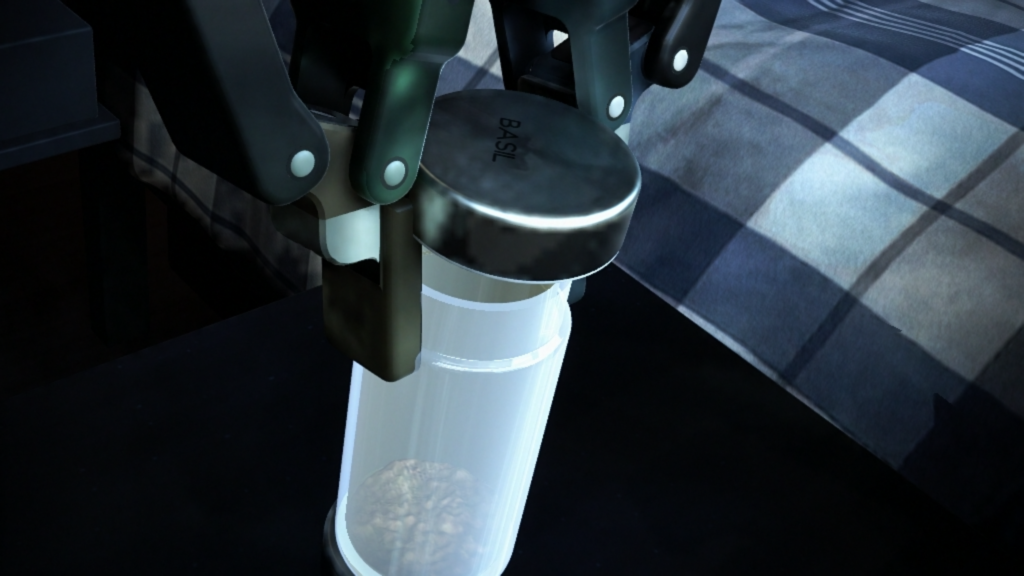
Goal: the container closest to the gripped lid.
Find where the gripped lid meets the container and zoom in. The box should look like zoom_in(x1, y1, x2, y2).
zoom_in(340, 40, 740, 440)
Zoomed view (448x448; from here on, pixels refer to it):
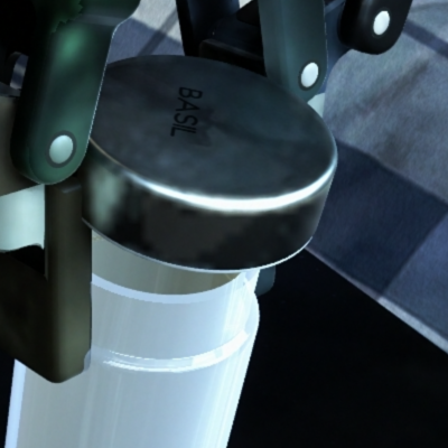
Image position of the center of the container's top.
(154, 232)
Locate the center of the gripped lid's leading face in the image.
(189, 190)
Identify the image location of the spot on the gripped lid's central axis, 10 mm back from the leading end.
(201, 140)
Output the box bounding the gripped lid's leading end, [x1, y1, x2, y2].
[58, 118, 317, 274]
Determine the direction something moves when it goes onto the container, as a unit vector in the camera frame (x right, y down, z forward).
[-0.16, 0.79, 0.59]
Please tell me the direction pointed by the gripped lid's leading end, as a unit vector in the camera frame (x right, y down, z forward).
[-0.20, 0.77, 0.61]
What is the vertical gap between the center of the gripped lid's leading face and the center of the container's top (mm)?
11 mm
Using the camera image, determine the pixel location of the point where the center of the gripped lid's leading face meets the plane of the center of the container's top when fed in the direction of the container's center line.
(179, 243)
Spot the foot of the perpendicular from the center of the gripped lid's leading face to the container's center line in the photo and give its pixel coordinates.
(164, 179)
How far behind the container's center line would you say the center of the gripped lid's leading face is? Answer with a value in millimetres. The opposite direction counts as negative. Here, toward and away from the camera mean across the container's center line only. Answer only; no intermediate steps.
-2
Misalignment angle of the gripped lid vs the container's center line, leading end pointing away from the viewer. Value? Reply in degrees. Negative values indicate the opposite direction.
1
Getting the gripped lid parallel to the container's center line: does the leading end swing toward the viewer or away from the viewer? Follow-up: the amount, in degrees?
toward, 1 deg
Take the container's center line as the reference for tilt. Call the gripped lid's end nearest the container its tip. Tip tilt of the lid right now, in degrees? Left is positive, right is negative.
+2°
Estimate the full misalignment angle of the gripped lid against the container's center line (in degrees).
2 deg
